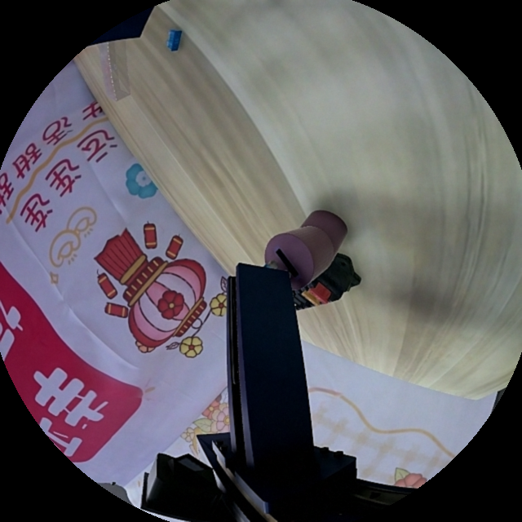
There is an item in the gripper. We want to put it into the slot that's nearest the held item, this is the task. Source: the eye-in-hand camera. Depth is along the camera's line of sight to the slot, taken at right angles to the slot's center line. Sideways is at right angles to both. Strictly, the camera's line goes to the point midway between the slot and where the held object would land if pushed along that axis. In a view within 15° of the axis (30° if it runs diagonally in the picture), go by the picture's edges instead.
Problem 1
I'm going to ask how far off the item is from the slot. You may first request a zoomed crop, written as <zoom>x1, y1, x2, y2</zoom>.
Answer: <zoom>230, 220, 330, 320</zoom>
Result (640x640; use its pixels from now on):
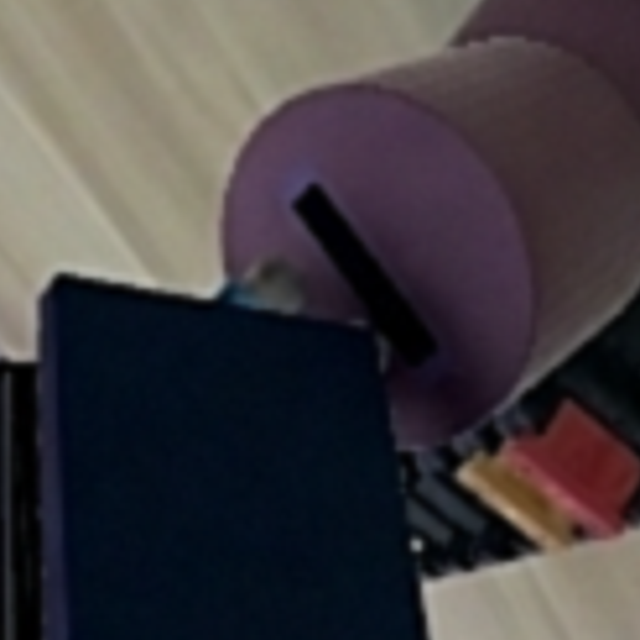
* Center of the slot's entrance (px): (364, 274)
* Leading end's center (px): (331, 298)
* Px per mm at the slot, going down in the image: 11.4
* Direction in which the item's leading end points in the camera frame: [0.46, -0.61, 0.65]
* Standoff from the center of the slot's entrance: 2 mm
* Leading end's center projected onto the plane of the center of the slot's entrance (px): (347, 290)

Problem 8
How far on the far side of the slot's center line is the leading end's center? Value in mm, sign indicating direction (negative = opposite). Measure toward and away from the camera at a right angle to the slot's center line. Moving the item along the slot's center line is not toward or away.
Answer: 3

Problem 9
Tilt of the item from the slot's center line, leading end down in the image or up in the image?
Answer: Up

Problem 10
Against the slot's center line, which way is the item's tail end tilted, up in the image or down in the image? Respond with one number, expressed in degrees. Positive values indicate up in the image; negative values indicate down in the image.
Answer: -22
